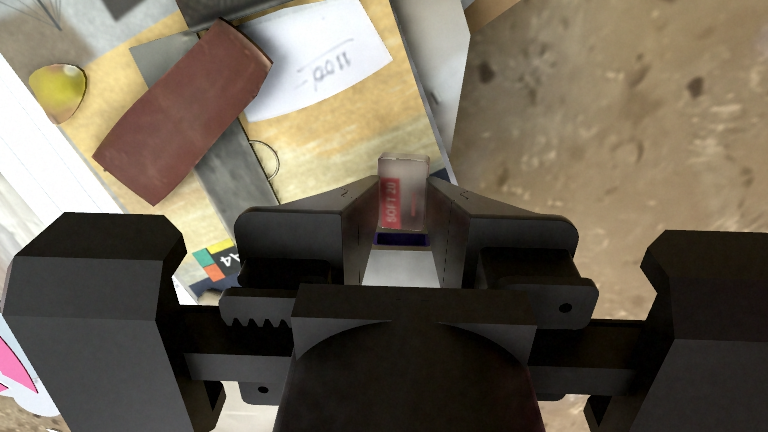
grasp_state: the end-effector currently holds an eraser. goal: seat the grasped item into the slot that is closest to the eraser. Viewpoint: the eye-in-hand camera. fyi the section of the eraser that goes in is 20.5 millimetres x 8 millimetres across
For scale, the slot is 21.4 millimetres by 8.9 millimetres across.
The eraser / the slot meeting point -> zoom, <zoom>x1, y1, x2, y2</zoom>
<zoom>340, 130, 470, 260</zoom>
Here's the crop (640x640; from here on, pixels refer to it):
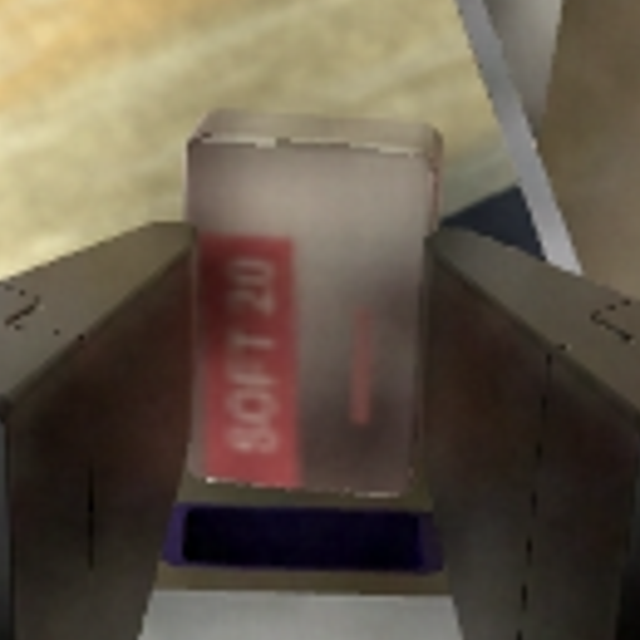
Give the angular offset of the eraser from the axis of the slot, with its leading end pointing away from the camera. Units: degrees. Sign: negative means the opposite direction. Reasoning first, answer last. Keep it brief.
If it were straight, the eraser would be seen about 58° from end-on
It's seen about 63° from end-on
Its tail end leans 63 - 58 = 5° away from the camera, so its leading end points towards the camera
So: -5
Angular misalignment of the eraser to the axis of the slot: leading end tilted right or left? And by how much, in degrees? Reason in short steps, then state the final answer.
Leading end at [303, 473]
30 mm back along its center line: [315, 147]
If it were straight, that would be at [316, 159]
The difference has a component of 1.9 px left
At about 12.28 px/mm, that's 1.9 / 12.28 = 0.2 mm
Its tail end leans asin(0.2 / 30) = 0° that way
So: 0°
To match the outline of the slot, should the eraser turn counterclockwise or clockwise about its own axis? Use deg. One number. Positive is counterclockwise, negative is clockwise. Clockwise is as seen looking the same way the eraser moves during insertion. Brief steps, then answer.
Across its leading end, its midline runs from [190, 462] to [417, 483]
Matched to the slot, that would run from [188, 470] to [417, 476]
So it's rolled about 8° clockwise
So: 8
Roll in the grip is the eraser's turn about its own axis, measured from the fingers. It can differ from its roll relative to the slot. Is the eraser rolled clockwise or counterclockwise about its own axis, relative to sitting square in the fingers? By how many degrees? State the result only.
8° clockwise
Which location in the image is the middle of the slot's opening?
[302, 538]
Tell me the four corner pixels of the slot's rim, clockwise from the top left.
[185, 507], [420, 514], [425, 569], [181, 562]
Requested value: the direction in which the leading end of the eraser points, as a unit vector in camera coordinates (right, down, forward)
[-0.02, 0.90, 0.44]
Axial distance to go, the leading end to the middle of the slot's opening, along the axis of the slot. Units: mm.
6.9 mm
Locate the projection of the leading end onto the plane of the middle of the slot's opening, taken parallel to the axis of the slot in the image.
[300, 538]
